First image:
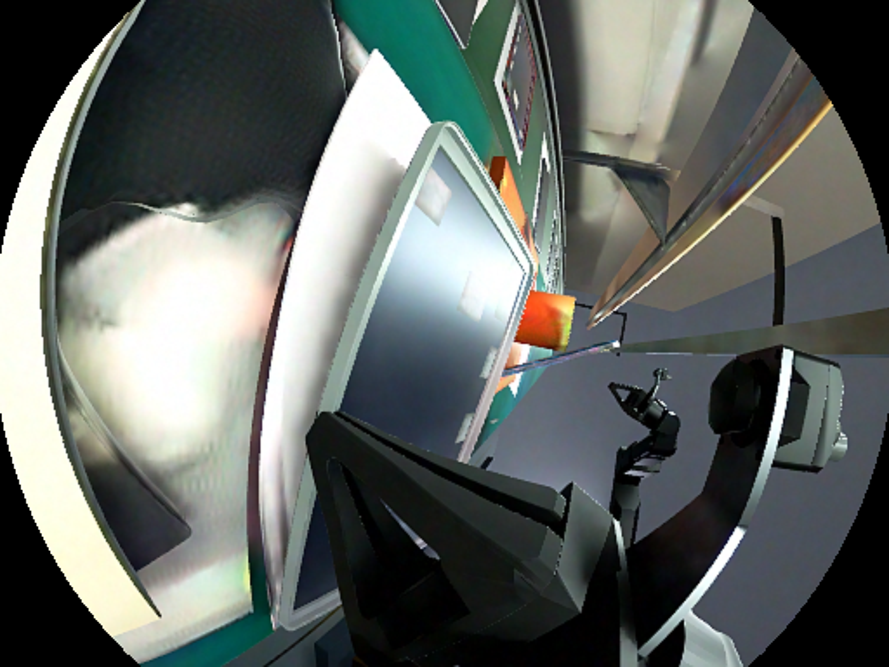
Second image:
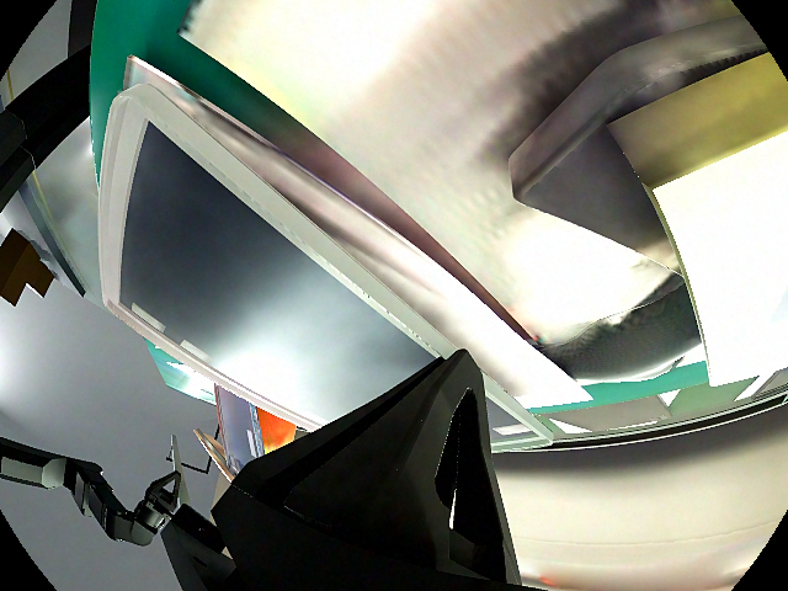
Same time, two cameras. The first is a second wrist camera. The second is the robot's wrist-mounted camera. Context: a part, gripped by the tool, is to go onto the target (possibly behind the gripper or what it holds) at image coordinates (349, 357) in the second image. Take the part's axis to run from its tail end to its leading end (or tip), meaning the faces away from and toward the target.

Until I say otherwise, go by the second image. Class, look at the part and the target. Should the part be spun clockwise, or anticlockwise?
anticlockwise
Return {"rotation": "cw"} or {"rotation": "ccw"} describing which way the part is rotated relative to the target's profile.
{"rotation": "cw"}
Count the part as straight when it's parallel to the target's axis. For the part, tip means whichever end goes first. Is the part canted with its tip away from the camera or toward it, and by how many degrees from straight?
Tip away from the camera, 9°
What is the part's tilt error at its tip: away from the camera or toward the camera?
The tip is off by 9° away from the camera.
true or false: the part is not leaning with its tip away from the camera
false
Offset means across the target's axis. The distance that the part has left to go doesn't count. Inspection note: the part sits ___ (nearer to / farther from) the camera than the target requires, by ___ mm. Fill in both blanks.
Nearer to, 17 mm
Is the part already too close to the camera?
Yes
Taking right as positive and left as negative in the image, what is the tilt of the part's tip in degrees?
2°
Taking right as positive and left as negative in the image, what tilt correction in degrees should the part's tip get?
-2°
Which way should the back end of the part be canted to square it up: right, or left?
It should be canted right.
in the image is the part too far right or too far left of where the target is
too far left
